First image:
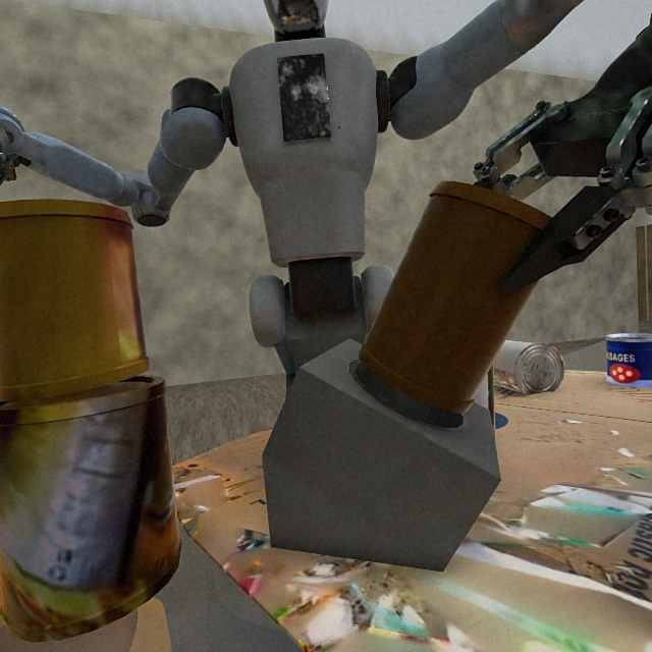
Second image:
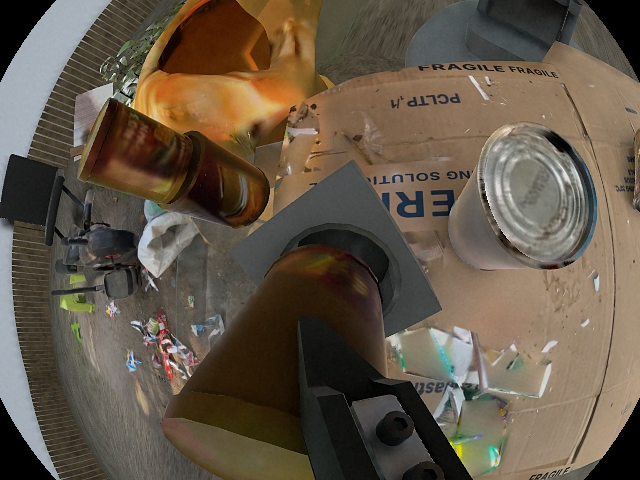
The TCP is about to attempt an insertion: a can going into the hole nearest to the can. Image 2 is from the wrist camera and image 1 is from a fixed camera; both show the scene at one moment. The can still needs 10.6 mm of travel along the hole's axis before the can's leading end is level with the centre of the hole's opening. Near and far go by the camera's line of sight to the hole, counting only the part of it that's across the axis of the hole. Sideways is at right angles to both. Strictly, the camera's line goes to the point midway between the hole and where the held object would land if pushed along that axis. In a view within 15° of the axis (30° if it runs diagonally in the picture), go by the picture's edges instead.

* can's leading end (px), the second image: [322, 298]
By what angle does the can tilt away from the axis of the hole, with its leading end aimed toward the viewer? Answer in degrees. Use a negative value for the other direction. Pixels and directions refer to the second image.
-1.0
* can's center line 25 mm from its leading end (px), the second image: [315, 323]
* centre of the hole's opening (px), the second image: [337, 284]
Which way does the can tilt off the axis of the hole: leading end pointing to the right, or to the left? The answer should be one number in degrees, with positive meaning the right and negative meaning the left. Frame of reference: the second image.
-0.5
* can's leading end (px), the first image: [411, 379]
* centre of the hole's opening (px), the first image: [408, 391]
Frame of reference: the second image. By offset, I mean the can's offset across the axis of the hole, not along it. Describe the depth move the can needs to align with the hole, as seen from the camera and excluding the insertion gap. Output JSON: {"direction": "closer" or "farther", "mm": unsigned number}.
{"direction": "closer", "mm": 5.6}
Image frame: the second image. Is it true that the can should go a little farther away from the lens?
No
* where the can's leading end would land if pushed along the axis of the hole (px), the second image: [324, 289]
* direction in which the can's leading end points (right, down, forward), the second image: [0.15, -0.32, 0.94]
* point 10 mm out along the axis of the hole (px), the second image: [336, 292]
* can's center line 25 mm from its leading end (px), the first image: [430, 342]
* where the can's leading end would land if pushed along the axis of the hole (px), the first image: [403, 394]
